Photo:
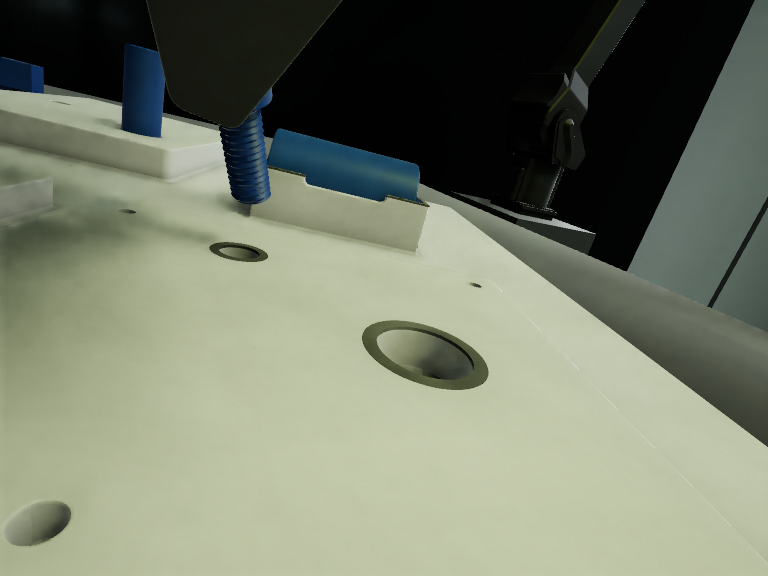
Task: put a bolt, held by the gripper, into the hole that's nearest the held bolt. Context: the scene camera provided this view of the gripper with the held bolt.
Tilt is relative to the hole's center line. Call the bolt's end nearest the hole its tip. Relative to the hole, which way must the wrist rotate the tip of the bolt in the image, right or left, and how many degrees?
Left, 14 degrees
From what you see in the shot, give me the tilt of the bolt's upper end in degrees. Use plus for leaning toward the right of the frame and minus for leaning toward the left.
-14°
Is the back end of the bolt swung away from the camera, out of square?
No
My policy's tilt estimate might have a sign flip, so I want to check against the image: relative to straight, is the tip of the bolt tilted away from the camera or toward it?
The tip is tilted away from the camera.
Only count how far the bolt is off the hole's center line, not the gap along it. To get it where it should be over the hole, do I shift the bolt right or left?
left
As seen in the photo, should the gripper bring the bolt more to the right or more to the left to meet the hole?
It should bring it more to the left.
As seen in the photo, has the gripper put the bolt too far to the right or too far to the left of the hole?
It has put it too far to the right.
